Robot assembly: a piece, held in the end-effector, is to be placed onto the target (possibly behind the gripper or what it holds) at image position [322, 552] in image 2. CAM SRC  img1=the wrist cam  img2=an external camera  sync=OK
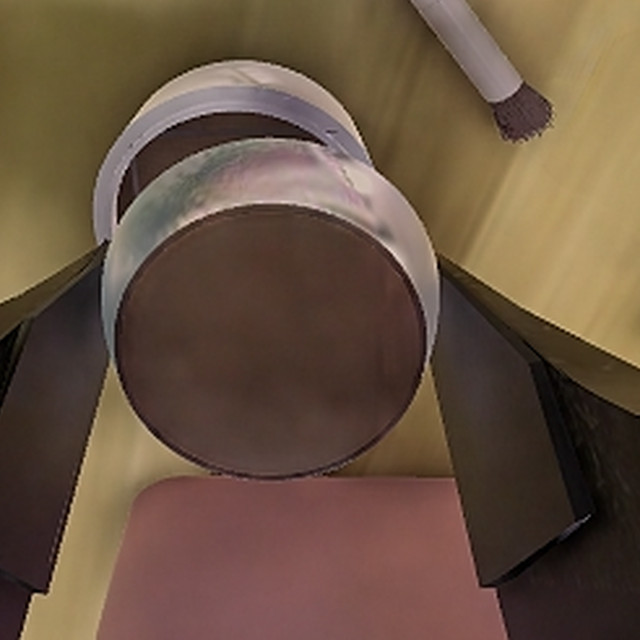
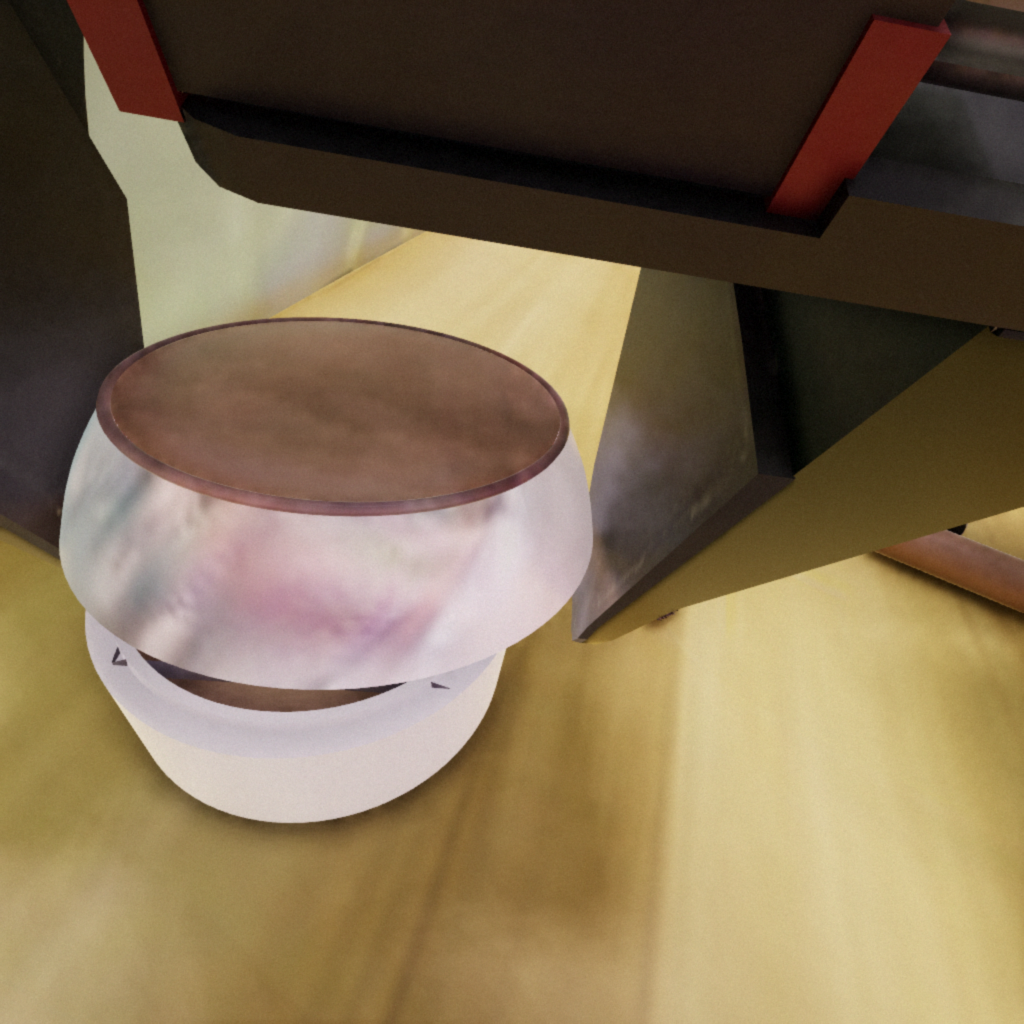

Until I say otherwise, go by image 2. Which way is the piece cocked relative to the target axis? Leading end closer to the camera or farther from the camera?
closer

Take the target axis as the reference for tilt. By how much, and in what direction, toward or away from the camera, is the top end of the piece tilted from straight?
7° away from the camera

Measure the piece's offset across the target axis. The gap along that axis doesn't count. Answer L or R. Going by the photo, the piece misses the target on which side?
R

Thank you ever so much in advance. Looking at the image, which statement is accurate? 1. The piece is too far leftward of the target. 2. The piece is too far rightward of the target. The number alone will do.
2

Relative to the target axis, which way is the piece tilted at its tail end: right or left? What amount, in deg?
3 degrees right

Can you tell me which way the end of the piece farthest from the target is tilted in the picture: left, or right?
Right

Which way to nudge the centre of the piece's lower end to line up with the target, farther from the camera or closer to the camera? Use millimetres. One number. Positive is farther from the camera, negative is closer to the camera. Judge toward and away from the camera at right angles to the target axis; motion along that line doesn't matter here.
7.5
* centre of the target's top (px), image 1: [238, 231]
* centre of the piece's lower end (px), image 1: [270, 301]
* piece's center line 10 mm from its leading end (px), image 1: [270, 328]
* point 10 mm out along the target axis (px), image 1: [235, 254]
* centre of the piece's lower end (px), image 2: [357, 492]
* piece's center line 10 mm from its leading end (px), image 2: [357, 435]
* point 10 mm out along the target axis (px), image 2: [318, 512]
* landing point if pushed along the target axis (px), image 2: [361, 578]
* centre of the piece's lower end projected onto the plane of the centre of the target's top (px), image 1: [270, 249]

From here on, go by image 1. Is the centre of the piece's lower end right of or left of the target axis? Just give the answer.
right

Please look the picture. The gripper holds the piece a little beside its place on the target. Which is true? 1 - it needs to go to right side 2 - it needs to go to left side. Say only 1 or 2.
2

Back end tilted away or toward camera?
toward
